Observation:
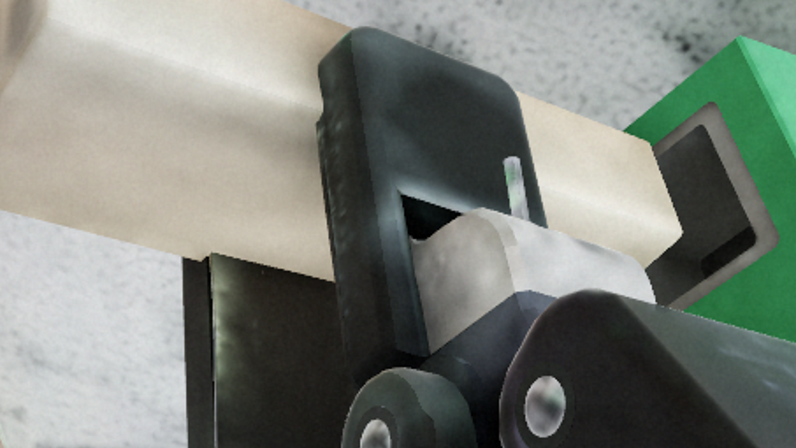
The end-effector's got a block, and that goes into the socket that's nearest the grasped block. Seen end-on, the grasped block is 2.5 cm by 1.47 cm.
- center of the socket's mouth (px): x=649, y=240
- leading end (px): x=600, y=248
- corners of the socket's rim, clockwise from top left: x=553, y=238, x=702, y=121, x=759, y=241, x=597, y=354
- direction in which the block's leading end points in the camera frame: [0.79, 0.28, 0.54]
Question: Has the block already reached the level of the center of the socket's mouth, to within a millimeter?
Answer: no
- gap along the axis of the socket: 8.0 mm
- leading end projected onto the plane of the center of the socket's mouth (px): x=643, y=254
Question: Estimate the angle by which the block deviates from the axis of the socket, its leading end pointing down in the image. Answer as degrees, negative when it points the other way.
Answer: 7
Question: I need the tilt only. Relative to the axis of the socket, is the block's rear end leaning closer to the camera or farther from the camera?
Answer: farther
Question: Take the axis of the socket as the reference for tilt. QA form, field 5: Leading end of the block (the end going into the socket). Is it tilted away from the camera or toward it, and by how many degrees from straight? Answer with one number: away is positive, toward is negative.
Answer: -9°
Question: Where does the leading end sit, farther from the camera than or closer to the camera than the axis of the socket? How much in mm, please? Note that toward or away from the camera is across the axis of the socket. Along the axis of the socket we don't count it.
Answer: farther, 0.6 mm
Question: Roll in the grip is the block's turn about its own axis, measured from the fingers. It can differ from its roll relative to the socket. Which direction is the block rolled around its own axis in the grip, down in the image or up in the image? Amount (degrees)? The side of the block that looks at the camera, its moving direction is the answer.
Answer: up, 5 degrees
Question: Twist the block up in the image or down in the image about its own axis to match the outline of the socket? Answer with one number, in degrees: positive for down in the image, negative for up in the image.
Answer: 4
